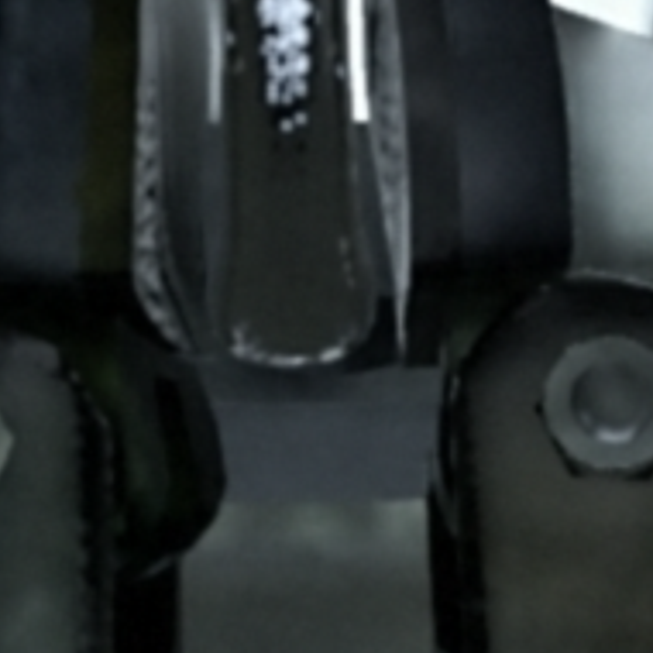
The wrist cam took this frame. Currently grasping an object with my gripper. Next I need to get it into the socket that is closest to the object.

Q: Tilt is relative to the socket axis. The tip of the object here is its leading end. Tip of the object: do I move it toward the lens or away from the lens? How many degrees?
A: Toward the lens, 2°

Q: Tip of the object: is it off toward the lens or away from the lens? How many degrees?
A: Away from the lens, 2°

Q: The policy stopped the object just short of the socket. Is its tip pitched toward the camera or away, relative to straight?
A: Its tip is pitched away from the camera.

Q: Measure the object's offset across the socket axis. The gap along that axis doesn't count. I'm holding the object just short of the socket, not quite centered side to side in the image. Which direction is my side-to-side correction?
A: Rightward.

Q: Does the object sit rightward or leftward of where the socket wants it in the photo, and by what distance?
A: Leftward, 5.4 mm

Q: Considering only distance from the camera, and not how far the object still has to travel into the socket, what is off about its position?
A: It is too close to the camera

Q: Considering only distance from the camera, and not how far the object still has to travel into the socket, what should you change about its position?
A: Move it farther from the camera

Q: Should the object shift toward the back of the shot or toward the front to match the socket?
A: Toward the back
